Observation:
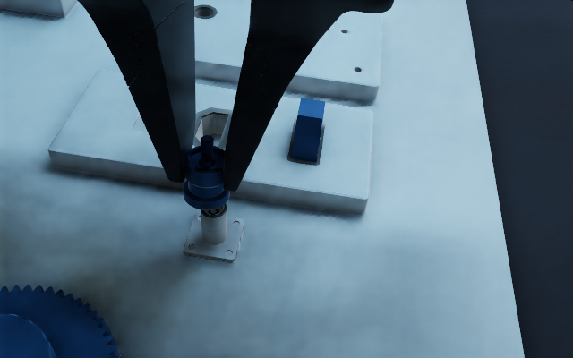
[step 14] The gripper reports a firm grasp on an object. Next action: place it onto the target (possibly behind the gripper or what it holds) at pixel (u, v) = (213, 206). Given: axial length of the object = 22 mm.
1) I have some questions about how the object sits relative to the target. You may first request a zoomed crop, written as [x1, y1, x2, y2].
[130, 110, 260, 240]
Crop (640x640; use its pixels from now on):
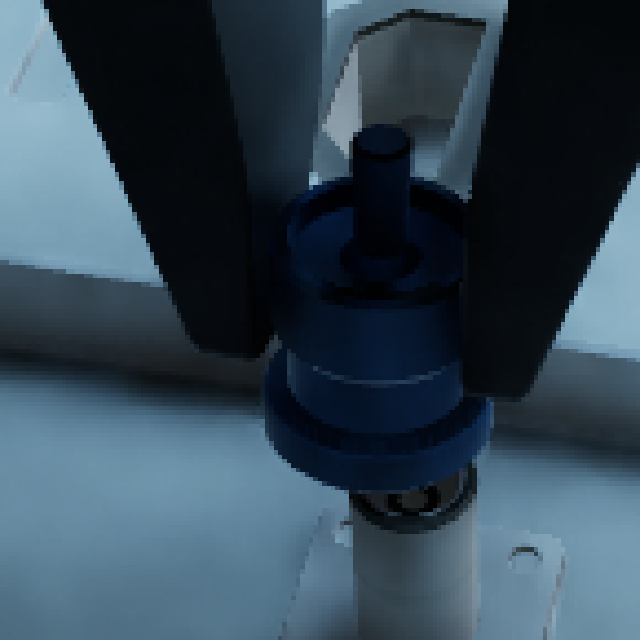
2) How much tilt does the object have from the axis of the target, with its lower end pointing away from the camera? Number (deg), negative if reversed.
-7
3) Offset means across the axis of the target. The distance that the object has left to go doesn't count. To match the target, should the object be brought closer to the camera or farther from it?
Closer
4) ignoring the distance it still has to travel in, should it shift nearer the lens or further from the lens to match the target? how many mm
nearer the lens, 3.3 mm
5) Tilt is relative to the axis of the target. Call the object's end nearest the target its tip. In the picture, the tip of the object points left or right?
left
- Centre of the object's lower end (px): [378, 419]
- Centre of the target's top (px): [411, 476]
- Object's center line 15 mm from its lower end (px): [380, 236]
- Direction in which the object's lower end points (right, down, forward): [-0.10, 0.76, 0.64]
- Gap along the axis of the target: 1.9 mm
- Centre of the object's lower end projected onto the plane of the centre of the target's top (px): [379, 438]
